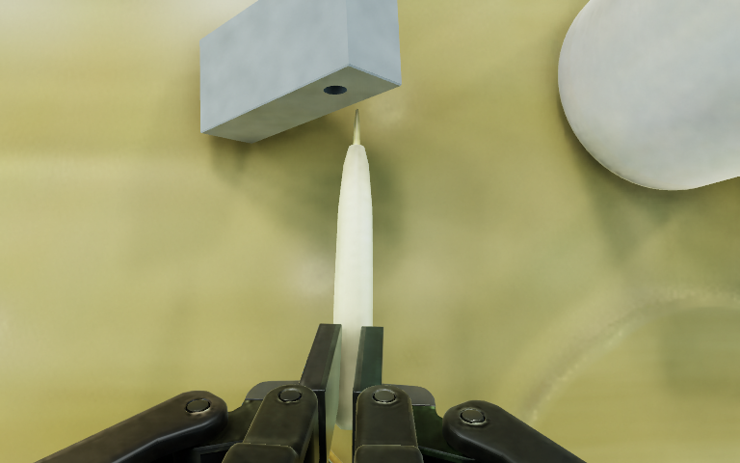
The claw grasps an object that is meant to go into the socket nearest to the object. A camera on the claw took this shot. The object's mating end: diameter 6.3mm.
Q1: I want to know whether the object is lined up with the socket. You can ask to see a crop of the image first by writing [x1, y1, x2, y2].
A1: [300, 40, 430, 170]
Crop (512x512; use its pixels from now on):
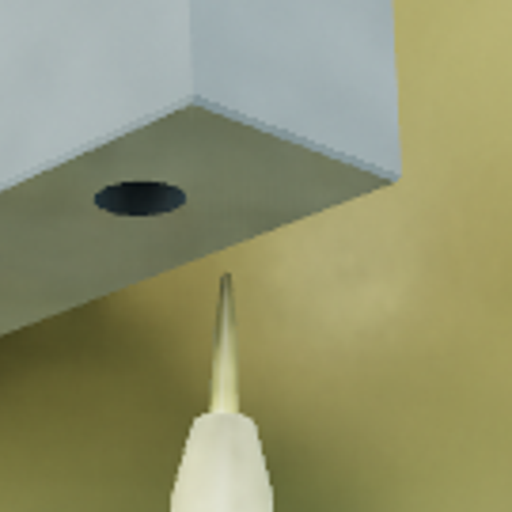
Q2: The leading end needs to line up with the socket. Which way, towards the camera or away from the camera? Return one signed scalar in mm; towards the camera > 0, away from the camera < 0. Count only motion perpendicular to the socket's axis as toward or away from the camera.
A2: 0
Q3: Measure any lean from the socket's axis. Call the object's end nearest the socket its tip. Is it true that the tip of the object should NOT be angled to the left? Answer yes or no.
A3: no
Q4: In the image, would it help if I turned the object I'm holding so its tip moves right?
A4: No
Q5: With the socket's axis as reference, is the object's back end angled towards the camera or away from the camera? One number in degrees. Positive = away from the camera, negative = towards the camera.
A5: -10
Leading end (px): (226, 274)
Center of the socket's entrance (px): (140, 199)
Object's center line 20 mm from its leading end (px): (222, 483)
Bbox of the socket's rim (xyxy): [93, 180, 186, 216]
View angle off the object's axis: 60 degrees
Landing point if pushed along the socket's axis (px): (223, 197)
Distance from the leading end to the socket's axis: 7 mm
